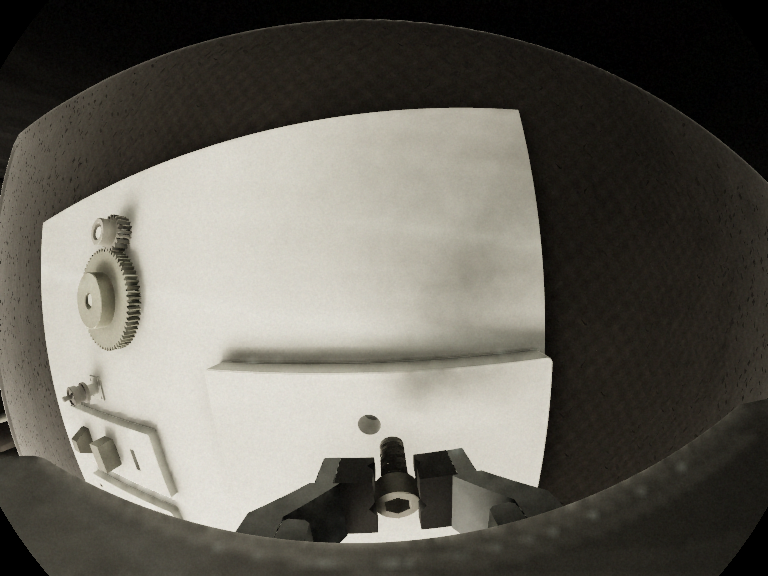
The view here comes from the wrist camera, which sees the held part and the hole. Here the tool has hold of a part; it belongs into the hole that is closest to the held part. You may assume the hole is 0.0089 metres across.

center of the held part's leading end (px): [391, 444]
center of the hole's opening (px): [369, 424]
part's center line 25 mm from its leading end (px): [396, 497]
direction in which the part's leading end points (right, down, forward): [-0.04, -0.18, 0.98]
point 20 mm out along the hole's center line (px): [362, 450]
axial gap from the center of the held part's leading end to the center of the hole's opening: 16.2 mm
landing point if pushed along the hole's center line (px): [393, 424]

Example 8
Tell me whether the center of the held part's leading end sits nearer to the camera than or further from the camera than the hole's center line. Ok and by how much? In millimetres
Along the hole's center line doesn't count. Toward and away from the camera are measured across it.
nearer, 2.4 mm

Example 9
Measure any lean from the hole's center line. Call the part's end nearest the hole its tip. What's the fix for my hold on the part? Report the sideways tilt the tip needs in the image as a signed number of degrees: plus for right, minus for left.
8°

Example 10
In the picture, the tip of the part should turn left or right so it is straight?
right

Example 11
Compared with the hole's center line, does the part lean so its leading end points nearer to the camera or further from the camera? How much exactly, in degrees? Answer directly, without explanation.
nearer, 8°

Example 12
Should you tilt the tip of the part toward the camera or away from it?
away
